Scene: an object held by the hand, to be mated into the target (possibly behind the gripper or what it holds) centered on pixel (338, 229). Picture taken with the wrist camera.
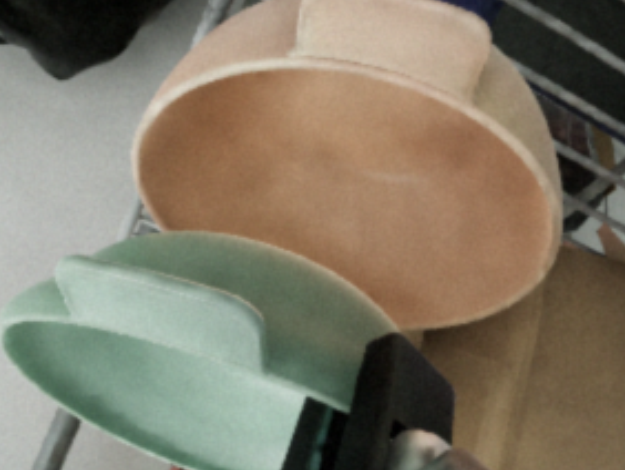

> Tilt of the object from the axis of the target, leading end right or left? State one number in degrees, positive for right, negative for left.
1

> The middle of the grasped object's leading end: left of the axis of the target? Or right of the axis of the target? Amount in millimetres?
Left, 15.3 mm

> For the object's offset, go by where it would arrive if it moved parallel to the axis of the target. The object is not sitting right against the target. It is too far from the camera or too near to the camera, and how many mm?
Too far from the camera, by 18.2 mm.

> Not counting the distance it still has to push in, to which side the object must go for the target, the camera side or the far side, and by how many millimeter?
To the camera side, 18.2 mm.
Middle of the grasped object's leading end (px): [255, 311]
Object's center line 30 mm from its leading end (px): [220, 409]
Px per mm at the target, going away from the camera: 2.0
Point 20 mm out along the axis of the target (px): [321, 293]
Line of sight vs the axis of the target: 57°
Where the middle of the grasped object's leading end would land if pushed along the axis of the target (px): [276, 246]
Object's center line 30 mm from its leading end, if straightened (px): [222, 410]
